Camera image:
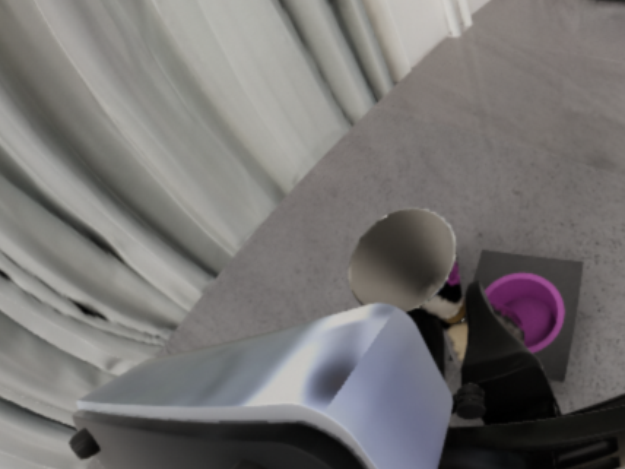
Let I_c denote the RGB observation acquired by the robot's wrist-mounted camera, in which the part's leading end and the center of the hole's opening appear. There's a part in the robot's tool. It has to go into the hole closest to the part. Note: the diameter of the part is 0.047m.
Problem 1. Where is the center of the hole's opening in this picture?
(519, 312)
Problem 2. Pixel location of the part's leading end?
(485, 339)
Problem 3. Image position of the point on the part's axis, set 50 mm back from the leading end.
(458, 314)
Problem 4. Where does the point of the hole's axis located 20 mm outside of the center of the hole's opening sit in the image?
(517, 301)
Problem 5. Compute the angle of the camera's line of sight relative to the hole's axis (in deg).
20°
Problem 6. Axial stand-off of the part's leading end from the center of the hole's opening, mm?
Unclear from this far: roughly 21 to 48 mm. A closer look would help.
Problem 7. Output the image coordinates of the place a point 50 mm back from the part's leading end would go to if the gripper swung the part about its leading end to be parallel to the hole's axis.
(470, 310)
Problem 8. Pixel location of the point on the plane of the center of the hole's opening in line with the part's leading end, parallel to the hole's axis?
(491, 349)
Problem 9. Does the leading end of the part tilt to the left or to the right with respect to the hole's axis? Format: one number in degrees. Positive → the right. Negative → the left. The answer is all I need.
+7
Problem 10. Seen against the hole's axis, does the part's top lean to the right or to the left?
Left
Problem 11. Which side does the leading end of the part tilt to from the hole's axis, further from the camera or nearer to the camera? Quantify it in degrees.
0°
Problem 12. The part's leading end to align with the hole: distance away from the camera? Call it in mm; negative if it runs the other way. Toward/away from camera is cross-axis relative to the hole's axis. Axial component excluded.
+19
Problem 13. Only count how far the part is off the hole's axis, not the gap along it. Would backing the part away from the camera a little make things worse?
No
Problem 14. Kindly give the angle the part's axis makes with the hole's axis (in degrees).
7°
